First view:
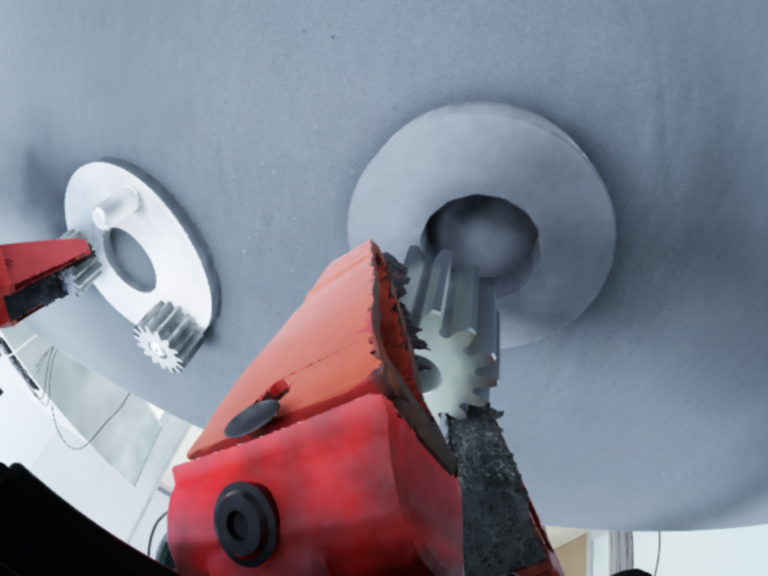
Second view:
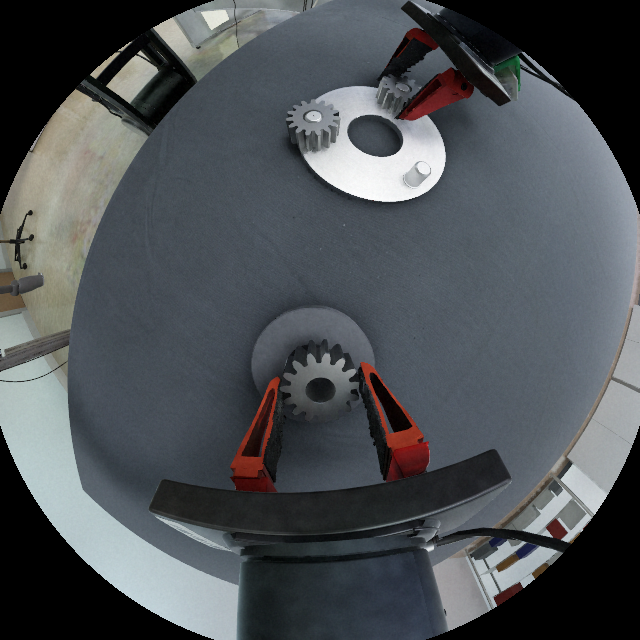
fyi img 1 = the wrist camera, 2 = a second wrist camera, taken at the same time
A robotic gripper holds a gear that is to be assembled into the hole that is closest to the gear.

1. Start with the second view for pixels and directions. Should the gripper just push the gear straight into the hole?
Not yet. Shift the gear 5.0 mm left and 13.9 mm farther from the camera. Then slide it straight in.
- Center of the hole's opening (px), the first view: (480, 251)
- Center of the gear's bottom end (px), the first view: (424, 309)
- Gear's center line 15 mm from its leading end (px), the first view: (416, 346)
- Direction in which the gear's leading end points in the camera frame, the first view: [0.23, -0.58, 0.78]
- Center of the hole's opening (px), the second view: (312, 371)
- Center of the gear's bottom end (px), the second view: (319, 371)
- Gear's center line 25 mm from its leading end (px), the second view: (320, 390)
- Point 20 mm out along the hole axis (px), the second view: (311, 382)
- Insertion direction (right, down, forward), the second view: [0.00, -0.17, 0.99]
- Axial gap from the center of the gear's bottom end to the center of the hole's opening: 33.7 mm
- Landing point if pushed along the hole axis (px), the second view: (319, 354)
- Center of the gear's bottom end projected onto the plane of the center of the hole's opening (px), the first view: (439, 248)
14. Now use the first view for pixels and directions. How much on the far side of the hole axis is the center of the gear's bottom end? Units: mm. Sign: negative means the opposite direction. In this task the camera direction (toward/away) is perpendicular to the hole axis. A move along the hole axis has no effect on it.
1.2
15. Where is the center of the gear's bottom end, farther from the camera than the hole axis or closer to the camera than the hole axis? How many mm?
Farther, 1.2 mm
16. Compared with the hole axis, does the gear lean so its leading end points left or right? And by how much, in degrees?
Left, 1°
